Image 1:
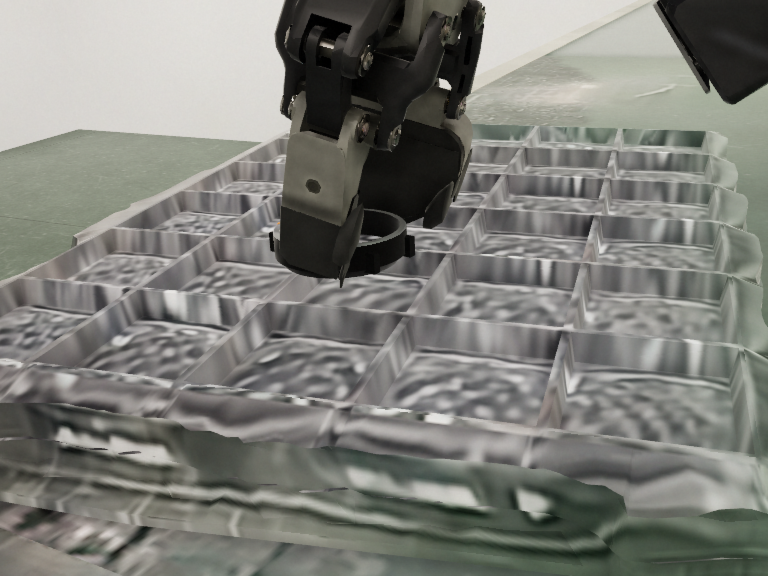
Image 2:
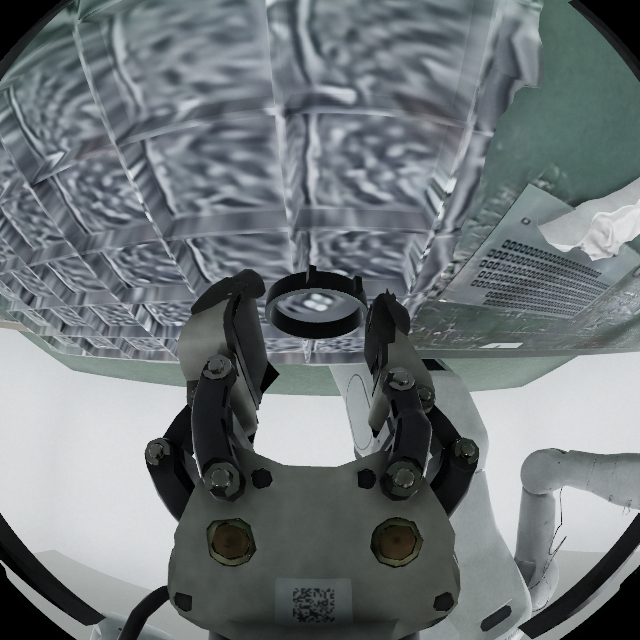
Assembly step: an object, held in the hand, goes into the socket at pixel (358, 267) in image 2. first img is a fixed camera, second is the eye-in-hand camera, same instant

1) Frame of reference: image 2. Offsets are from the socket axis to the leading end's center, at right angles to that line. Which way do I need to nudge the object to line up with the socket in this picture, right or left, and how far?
Right, 22 mm
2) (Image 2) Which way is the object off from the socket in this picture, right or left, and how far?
Left, 22 mm
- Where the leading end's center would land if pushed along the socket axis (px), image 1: x=345, y=321
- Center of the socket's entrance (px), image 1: x=301, y=346
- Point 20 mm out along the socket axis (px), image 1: x=297, y=292
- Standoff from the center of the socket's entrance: 2.5 cm
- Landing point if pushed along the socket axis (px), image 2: x=316, y=258
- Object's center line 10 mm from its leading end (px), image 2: x=316, y=315
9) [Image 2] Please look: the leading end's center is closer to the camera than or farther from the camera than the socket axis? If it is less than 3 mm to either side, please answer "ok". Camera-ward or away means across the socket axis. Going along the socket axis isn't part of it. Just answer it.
Closer
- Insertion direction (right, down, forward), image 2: [-0.01, -0.87, 0.50]
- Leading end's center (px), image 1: x=341, y=258
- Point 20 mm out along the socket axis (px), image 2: x=362, y=297
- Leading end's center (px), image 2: x=316, y=297
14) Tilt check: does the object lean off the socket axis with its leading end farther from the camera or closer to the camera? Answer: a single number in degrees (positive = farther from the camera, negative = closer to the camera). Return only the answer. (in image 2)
-1
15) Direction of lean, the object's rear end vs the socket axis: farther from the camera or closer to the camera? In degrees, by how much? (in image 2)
Farther, 1°
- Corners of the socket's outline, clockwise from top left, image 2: x=294, y=231, x=429, y=234, x=404, y=296, x=301, y=296
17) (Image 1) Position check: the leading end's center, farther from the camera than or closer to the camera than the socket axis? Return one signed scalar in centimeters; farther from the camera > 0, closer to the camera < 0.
1.8
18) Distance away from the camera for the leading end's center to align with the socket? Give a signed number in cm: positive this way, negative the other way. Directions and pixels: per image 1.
-1.8
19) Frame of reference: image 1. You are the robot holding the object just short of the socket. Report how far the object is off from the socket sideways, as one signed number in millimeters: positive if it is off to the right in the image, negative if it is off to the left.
+16 mm
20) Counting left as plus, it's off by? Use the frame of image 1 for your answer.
-16 mm
